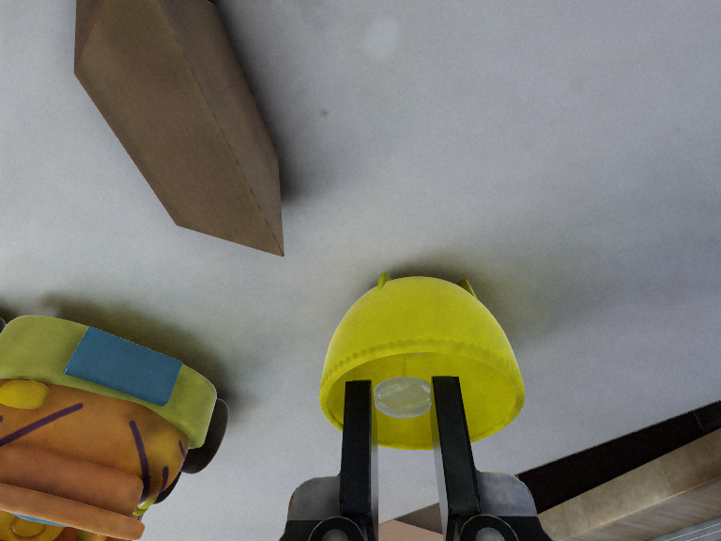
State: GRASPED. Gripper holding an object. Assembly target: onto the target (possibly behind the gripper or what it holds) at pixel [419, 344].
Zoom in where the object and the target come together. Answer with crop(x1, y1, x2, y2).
crop(320, 310, 470, 460)
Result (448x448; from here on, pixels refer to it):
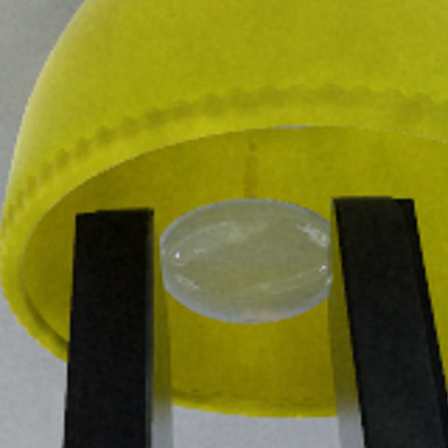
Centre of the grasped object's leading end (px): [250, 234]
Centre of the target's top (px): [295, 101]
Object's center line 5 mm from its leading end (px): [252, 283]
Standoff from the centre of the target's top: 18.9 mm
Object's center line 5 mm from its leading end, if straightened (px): [251, 280]
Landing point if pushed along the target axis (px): [243, 80]
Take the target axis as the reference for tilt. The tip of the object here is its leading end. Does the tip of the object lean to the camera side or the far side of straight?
It leans to the camera side, by 6°.
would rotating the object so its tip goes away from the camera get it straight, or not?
yes
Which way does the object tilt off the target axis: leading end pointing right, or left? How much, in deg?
0°
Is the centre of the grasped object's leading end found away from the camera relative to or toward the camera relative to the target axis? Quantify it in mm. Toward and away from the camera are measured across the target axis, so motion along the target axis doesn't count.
Toward, 4.2 mm
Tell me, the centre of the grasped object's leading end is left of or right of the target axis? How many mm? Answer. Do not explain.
Left, 5.5 mm
